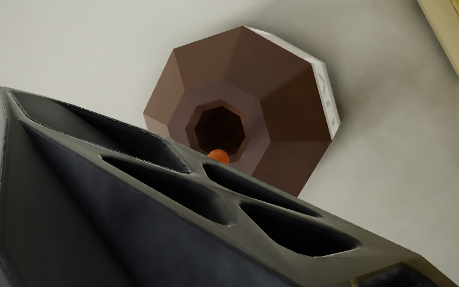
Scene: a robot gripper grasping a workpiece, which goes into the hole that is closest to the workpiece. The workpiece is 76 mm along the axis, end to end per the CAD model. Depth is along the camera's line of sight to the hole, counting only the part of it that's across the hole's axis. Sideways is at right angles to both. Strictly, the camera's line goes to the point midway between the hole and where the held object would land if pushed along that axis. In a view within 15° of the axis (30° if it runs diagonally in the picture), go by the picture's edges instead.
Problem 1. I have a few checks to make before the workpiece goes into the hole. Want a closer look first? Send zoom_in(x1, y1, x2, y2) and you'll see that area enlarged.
zoom_in(140, 40, 340, 240)
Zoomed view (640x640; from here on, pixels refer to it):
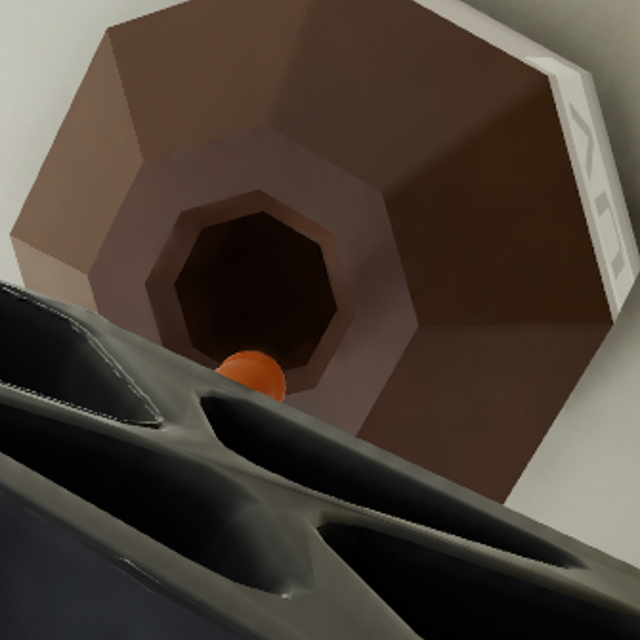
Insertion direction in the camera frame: [0.28, -0.16, 0.95]
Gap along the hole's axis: 5.0 mm
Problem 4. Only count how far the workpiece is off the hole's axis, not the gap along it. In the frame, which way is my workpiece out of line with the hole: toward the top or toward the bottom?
bottom
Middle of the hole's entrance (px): (248, 299)
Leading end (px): (260, 379)
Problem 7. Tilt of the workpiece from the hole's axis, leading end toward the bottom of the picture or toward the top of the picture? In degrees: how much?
0 degrees
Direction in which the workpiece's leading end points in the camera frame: [0.28, -0.16, 0.95]
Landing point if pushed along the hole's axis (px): (281, 365)
